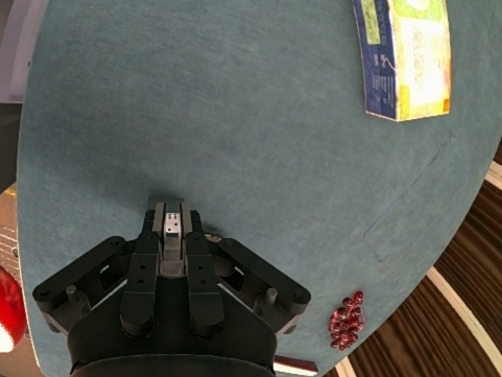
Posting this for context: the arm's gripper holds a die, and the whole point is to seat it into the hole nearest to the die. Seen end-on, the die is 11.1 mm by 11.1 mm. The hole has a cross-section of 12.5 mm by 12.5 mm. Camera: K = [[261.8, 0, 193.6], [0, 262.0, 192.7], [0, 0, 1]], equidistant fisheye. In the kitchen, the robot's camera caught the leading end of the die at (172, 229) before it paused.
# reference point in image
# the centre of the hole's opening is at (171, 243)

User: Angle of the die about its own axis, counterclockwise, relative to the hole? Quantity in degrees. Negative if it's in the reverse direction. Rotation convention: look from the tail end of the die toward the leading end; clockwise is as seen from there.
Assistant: 2
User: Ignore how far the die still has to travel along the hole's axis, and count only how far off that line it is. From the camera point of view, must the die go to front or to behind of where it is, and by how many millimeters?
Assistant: To front, 2.5 mm
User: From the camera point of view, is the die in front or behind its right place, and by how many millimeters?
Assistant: Behind, 2.5 mm
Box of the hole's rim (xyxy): [162, 238, 179, 248]
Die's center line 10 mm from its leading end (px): (172, 217)
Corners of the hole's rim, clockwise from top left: (163, 238), (179, 238), (179, 248), (162, 248)
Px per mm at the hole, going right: 1.3
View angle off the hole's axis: 52 degrees
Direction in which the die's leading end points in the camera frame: [-0.06, 0.90, 0.44]
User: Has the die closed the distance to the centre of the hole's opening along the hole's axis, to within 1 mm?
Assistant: No
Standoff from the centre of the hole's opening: 11.1 mm
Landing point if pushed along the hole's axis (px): (172, 241)
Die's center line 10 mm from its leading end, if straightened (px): (172, 217)
